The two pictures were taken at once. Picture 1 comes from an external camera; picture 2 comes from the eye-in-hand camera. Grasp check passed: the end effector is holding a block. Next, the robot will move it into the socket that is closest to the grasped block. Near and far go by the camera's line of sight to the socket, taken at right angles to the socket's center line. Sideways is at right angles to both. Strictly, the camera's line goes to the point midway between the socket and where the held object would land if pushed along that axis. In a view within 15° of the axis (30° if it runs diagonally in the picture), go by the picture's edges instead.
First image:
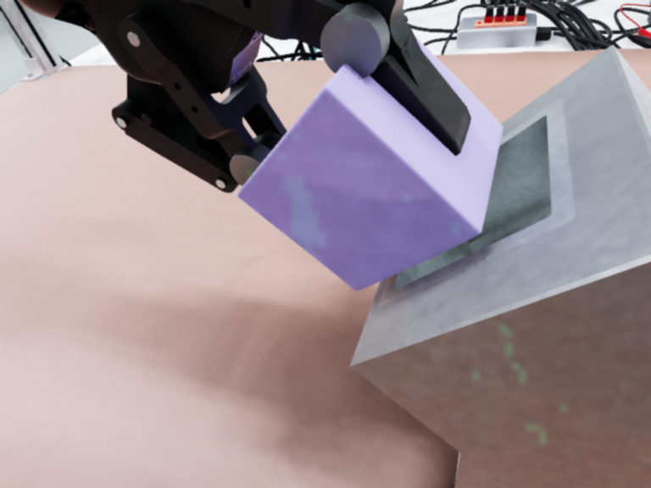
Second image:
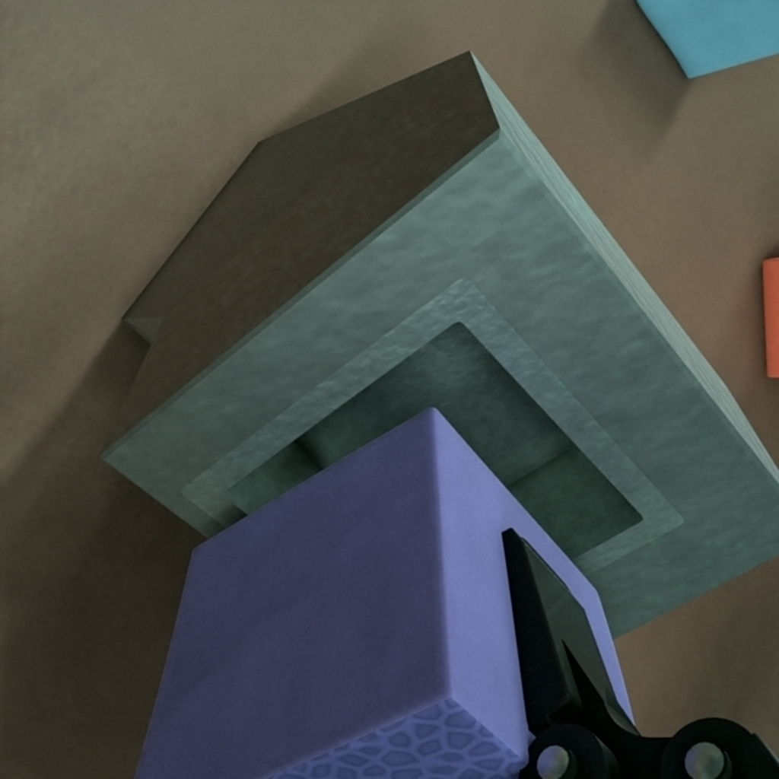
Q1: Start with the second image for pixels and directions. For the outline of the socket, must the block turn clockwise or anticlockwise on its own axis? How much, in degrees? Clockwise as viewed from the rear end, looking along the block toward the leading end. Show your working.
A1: Across its leading end, its midline runs from [288, 627] to [523, 505]
Matched to the socket, that would run from [295, 632] to [517, 499]
So it's rolled about 4° clockwise
So: Anticlockwise, 4°

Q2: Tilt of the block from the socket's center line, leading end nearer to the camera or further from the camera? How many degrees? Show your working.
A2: Leading end at [399, 569]
30 mm back along its center line: [400, 695]
If it were straight, that would be at [400, 693]
The difference has a component of 1.7 px further from the camera
At about 3.56 px/mm, that's 1.7 / 3.56 = 0.5 mm
Its rear end leans asin(0.5 / 30) = 1° that way, so its leading end points nearer to the camera
So: Nearer, 1°

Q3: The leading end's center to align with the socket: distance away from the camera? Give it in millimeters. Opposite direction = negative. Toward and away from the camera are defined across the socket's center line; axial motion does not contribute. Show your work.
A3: The second image: leading end at [399, 569], socket at [435, 506]
The first image: leading end at [428, 212], socket at [469, 203]
Let g be the gap along the axis, d the offset away from the second image's camera, and s the offset to the right in the second image
s ≈ -8.0 mm
In the second image it looks 12.6 mm out along the axis: 0.66 g + 0.75 d + 0.03 s = 12.6
In the first image it looks 7.8 mm out along the axis: 0.92 g - 0.17 d - 0.36 s = 7.8
Solving: g = 7.3 mm, d = 10.7 mm
So: -10.7
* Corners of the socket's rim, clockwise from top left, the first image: [422, 197], [547, 114], [551, 215], [391, 293]
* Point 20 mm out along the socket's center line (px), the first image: [433, 167]
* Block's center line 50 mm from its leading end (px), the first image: [332, 123]
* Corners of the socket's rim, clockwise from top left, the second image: [220, 493], [459, 318], [645, 519], [416, 648]
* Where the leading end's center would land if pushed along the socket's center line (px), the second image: [398, 545]
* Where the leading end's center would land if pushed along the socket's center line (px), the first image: [441, 225]
